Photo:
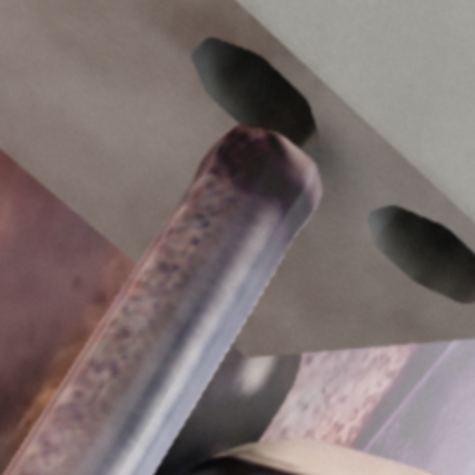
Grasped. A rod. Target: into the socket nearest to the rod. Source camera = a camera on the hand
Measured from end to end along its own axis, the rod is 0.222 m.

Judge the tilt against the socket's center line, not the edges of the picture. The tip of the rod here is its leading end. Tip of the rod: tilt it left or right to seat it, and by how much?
Right by 5°

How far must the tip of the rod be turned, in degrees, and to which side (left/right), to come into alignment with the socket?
5 degrees, right

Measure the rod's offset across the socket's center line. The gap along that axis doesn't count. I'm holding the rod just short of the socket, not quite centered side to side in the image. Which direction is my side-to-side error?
Rightward.

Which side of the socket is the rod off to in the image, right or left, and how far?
Right, 5.5 mm

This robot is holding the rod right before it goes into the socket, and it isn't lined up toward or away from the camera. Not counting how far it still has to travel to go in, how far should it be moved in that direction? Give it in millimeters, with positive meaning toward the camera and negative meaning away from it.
+1.3 mm

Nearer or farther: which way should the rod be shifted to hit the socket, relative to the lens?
Nearer

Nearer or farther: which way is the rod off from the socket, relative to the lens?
Farther

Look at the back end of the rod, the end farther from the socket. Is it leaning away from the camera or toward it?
Toward it
